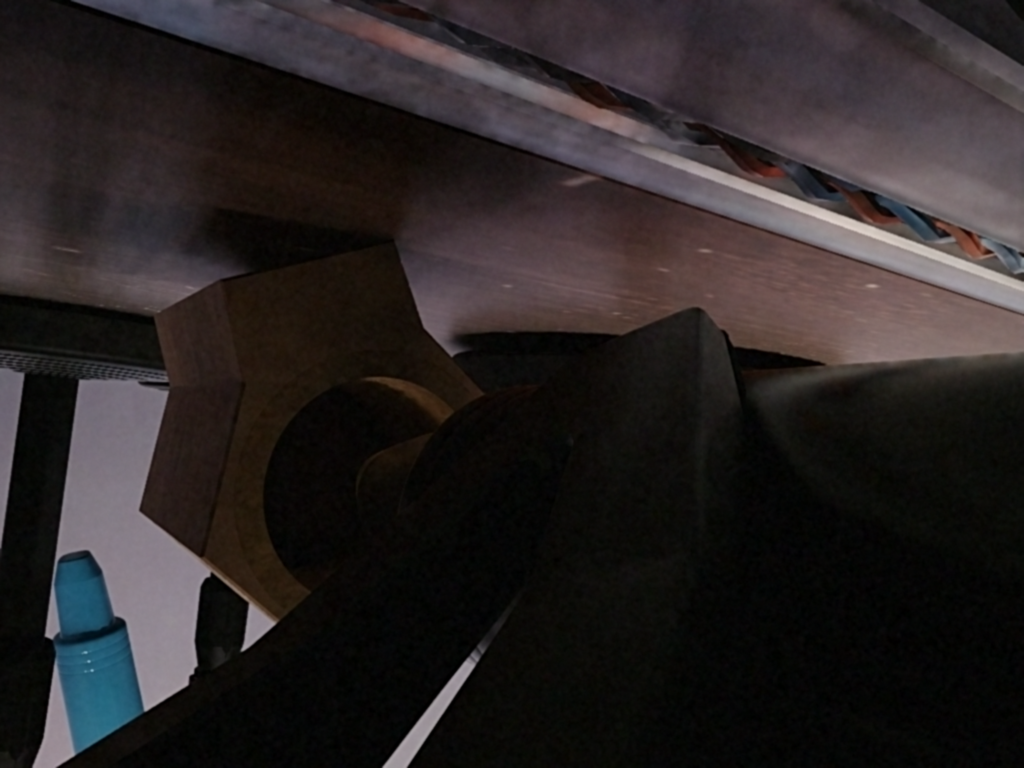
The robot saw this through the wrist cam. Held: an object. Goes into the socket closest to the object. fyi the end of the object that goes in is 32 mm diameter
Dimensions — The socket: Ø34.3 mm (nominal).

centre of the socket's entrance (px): [379, 492]
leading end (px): [401, 501]
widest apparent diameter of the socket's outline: 233 px
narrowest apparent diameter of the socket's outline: 215 px
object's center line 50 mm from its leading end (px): [593, 541]
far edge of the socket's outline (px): [478, 516]
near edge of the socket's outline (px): [267, 465]
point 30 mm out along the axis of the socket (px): [467, 513]
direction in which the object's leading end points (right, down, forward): [-0.49, 0.03, 0.87]
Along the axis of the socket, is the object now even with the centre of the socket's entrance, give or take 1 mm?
no
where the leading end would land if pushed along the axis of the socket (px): [393, 499]
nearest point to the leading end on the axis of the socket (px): [386, 494]
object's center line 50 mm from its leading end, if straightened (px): [589, 548]
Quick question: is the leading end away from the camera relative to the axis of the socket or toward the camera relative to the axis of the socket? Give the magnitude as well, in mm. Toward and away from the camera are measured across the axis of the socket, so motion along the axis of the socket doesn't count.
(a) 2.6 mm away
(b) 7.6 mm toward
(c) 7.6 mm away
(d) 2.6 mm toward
a
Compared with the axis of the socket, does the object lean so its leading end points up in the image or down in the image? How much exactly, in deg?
down, 1°
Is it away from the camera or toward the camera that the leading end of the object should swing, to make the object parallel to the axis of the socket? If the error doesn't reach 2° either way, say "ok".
ok
